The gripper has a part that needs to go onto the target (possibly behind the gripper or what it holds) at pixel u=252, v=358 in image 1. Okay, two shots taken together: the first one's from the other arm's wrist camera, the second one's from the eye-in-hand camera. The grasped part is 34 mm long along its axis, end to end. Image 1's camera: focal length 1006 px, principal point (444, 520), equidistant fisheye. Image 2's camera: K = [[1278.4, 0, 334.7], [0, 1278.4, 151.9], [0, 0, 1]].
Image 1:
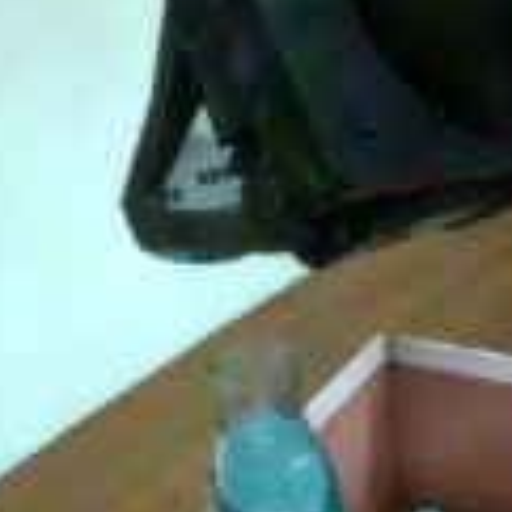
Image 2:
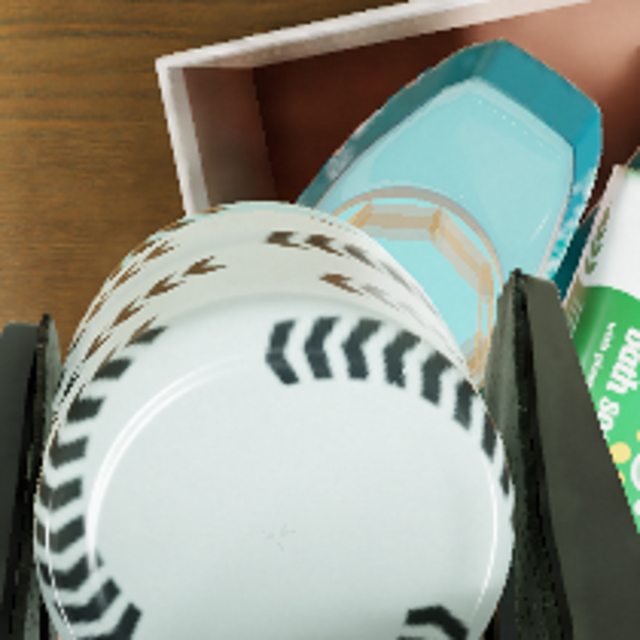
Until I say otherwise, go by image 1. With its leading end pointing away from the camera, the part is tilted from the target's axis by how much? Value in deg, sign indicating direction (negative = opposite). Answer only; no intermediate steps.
-5

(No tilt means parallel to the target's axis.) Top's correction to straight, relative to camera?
5° toward the camera.

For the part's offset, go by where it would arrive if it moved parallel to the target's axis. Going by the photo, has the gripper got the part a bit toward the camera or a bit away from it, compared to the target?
A bit toward the camera, 3 mm.

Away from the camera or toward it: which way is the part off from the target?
toward

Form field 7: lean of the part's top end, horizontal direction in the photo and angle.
Right, 11°

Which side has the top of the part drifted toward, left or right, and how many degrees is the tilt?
Right, 11°
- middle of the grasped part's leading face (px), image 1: (199, 246)
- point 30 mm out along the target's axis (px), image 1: (236, 265)
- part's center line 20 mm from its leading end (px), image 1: (202, 173)
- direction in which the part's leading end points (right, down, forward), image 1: [-0.13, 0.83, 0.54]
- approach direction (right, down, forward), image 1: [0.04, 0.76, 0.65]
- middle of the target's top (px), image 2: (387, 331)
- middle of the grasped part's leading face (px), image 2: (258, 379)
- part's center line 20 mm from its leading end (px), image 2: (269, 459)
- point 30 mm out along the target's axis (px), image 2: (366, 395)
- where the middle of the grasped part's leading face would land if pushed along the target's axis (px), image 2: (313, 299)
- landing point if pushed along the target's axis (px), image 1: (221, 369)

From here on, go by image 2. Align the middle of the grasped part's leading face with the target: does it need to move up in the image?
no

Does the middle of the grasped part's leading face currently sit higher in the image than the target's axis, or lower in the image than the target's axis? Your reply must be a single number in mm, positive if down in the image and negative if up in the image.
-4
